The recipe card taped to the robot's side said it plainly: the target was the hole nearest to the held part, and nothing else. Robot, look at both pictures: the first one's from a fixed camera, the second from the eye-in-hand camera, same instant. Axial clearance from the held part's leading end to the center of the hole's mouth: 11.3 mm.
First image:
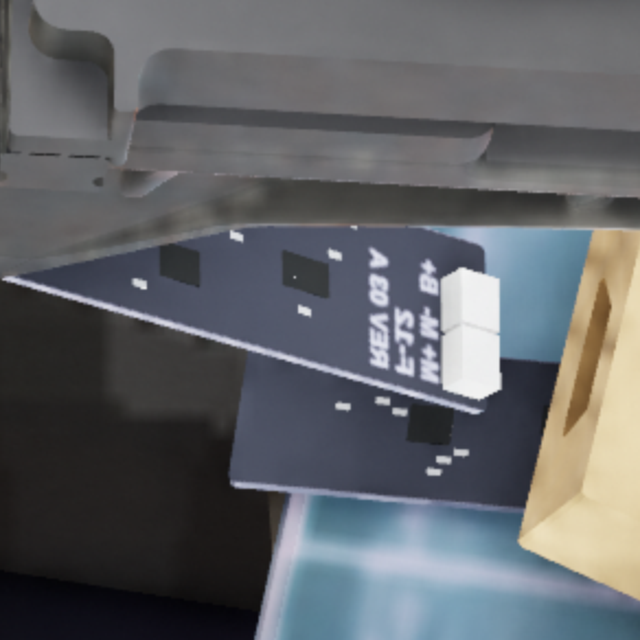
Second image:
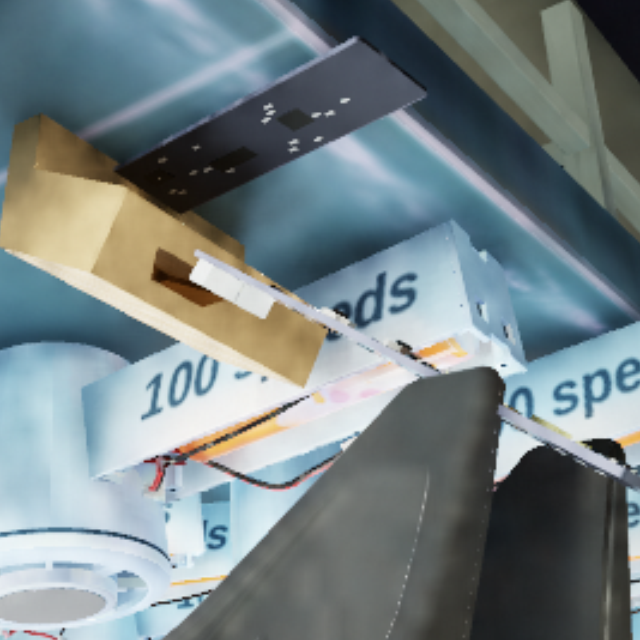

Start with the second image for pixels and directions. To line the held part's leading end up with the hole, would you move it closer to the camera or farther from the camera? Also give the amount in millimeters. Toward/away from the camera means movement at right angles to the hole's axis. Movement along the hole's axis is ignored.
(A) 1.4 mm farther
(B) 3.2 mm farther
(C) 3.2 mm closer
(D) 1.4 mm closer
A
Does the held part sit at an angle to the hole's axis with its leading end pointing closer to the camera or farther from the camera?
Farther
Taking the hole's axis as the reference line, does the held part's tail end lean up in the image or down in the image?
Down
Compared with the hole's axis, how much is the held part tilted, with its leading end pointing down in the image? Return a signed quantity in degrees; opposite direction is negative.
-7
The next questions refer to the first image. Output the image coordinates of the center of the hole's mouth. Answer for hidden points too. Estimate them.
x=591, y=350
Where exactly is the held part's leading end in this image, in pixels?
x=493, y=324
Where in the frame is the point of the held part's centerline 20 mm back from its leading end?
x=343, y=279
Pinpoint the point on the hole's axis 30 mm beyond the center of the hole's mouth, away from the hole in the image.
x=350, y=237
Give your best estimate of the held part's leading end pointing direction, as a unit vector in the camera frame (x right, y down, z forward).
[0.81, 0.22, 0.54]
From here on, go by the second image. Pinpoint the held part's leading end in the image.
x=234, y=286
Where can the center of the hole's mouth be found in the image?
x=191, y=283
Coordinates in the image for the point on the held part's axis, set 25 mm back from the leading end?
x=310, y=328
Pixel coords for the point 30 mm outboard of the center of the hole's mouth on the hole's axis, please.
x=323, y=319
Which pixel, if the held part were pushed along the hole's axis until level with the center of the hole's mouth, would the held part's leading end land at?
x=188, y=274
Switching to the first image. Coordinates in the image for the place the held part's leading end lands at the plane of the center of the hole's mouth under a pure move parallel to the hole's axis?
x=584, y=367
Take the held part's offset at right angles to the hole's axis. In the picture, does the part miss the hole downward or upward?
It misses downward in the picture.
